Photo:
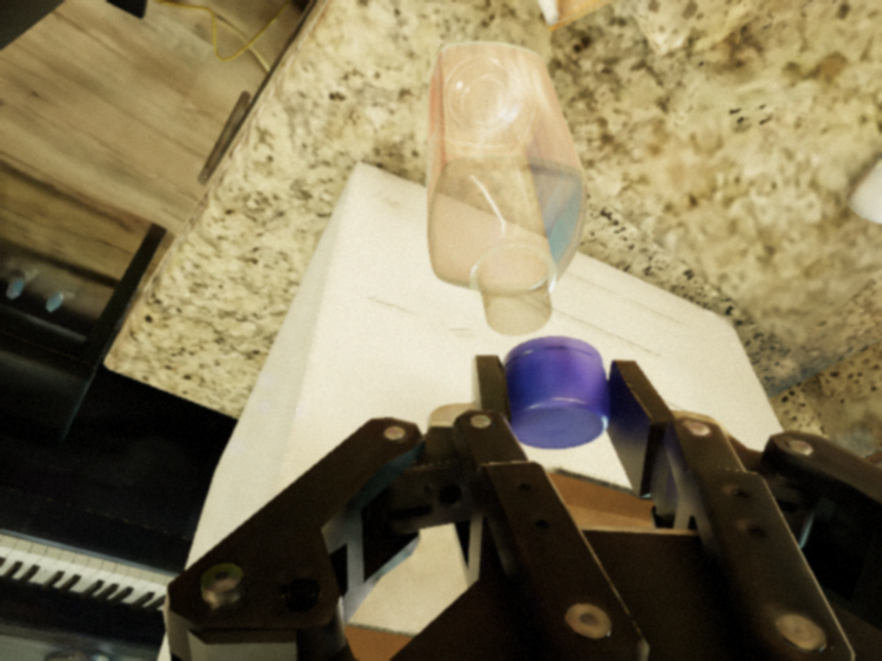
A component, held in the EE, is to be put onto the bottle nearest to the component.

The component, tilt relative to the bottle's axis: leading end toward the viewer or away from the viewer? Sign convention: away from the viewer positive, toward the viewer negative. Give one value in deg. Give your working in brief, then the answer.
If it were straight, the component would be seen about 50° from end-on
It's seen about 56° from end-on
Its rear end leans 56 - 50 = 6° away from the viewer, so its leading end points toward the viewer
=> -6

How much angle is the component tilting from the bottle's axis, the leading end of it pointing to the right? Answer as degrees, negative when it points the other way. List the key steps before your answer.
Leading end at (551, 364)
20 mm back along its center line: (556, 423)
If it were straight, that would be at (561, 418)
The difference has a component of 6.4 px to the left
At about 3.66 px/mm, that's 6.4 / 3.66 = 1.7 mm
Its rear end leans asin(1.7 / 20) = 5° that way, so its leading end points to the right
=> +5

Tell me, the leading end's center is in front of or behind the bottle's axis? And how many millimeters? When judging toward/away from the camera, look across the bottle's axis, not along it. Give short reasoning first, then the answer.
Leading end at (551, 364), bottle at (518, 314)
Gap along the axis ≈ 30.9 mm
Pushed straight on, it lands at (537, 294)
Its miss has a component of 15.5 px toward the viewer
Scale that way ≈ 2.11 px/mm
Offset = 15.5 / 2.11 = 7.3 mm
=> in front, 7.3 mm
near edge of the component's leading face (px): (546, 334)
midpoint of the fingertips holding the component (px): (552, 384)
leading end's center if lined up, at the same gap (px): (529, 383)
